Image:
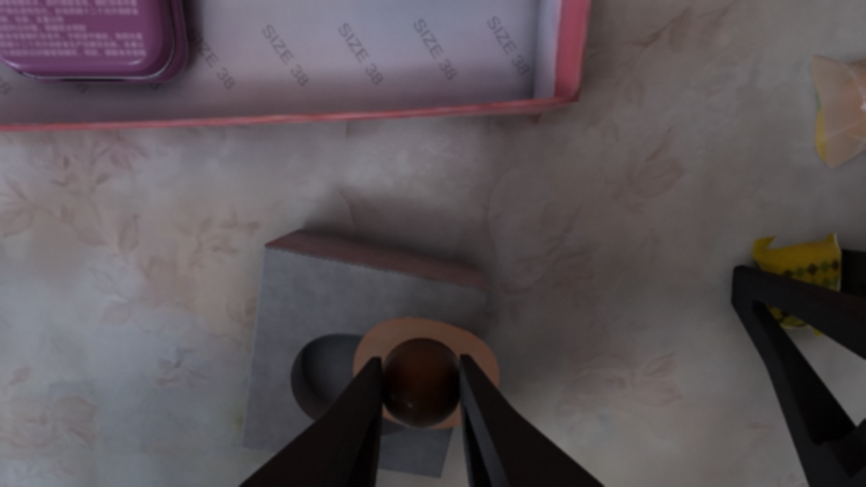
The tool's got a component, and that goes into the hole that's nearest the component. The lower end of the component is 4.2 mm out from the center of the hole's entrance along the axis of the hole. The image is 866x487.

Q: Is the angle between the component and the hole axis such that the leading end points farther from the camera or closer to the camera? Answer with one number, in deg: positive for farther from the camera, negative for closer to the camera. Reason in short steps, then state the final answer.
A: If it were straight, the component would be seen about 33° from end-on
It's seen about 28° from end-on
Its tail end leans 33 - 28 = 5° closer to the camera, so its leading end points farther from the camera
Final answer: 5

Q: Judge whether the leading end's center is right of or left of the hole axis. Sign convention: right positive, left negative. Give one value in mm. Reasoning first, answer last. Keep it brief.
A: Leading end at (426, 371), hole at (363, 384)
Gap along the axis ≈ 4.2 mm
Pushed straight in, it lands at (426, 364)
Its miss has a component of 60.1 px right
Scale that way ≈ 2.83 px/mm
Offset = 60.1 / 2.83 = 21.2 mm
Final answer: 21.2

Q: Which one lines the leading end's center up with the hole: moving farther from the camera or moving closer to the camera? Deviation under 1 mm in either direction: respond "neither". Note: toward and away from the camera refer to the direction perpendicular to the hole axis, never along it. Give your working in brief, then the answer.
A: Leading end at (426, 371), hole at (363, 384)
Gap along the axis ≈ 4.2 mm
Pushed straight in, it lands at (426, 364)
Its miss has a component of 27.9 px closer to the camera
Scale that way ≈ 2.53 px/mm
Offset = 27.9 / 2.53 = 11.0 mm
Final answer: Farther

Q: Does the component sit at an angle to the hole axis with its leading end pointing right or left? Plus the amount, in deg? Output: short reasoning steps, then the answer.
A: Leading end at (426, 371)
10 mm back along its center line: (426, 387)
If it were straight, that would be at (427, 390)
The difference has a component of 0.5 px left
At about 3.2 px/mm, that's 0.5 / 3.2 = 0.2 mm
Its tail end leans asin(0.2 / 10) = 1° that way, so its leading end points right
Final answer: 1° right

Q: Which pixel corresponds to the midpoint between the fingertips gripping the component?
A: (421, 370)

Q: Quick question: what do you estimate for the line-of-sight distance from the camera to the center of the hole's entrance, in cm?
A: 13.1 cm

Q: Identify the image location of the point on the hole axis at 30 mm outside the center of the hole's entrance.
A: (342, 454)

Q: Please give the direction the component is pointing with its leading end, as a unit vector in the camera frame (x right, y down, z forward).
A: [-0.02, -0.13, 0.99]
